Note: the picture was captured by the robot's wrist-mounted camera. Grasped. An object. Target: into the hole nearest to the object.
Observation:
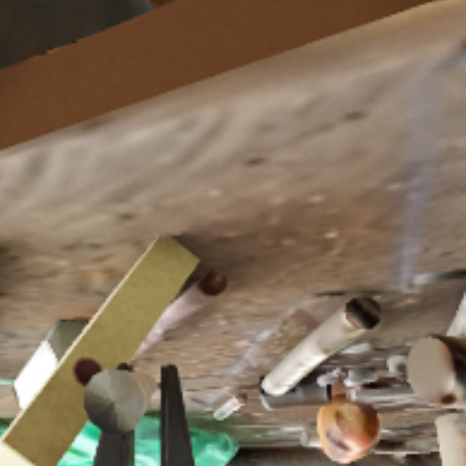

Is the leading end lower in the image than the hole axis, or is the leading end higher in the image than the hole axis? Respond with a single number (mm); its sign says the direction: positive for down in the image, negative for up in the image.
3.1
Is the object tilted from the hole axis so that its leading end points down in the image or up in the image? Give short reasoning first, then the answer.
Leading end at (145, 385)
50 mm back along its center line: (135, 390)
If it were straight, that would be at (255, 310)
The difference has a component of 82.3 px down in the image
At about 5.99 px/mm, that's 82.3 / 5.99 = 13.7 mm
Its tail end leans asin(13.7 / 50) = 16° that way, so its leading end points up in the image
Final answer: Up
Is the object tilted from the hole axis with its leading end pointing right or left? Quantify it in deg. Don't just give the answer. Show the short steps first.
Leading end at (145, 385)
50 mm back along its center line: (135, 390)
If it were straight, that would be at (255, 310)
The difference has a component of 107.9 px left
At about 5.75 px/mm, that's 107.9 / 5.75 = 18.8 mm
Its tail end leans asin(18.8 / 50) = 22° that way, so its leading end points right
Final answer: Right, 22°
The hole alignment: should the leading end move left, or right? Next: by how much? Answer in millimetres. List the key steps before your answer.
Leading end at (145, 385), hole at (88, 372)
Gap along the axis ≈ 4.2 mm
Pushed straight in, it lands at (139, 389)
Its miss has a component of 51.3 px right
Scale that way ≈ 3.97 px/mm
Offset = 51.3 / 3.97 = 12.9 mm
Final answer: Left, 12.9 mm
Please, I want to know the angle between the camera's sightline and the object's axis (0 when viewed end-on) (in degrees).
2°
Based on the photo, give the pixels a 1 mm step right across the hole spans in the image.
4.1
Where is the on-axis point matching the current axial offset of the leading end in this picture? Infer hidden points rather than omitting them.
(93, 367)
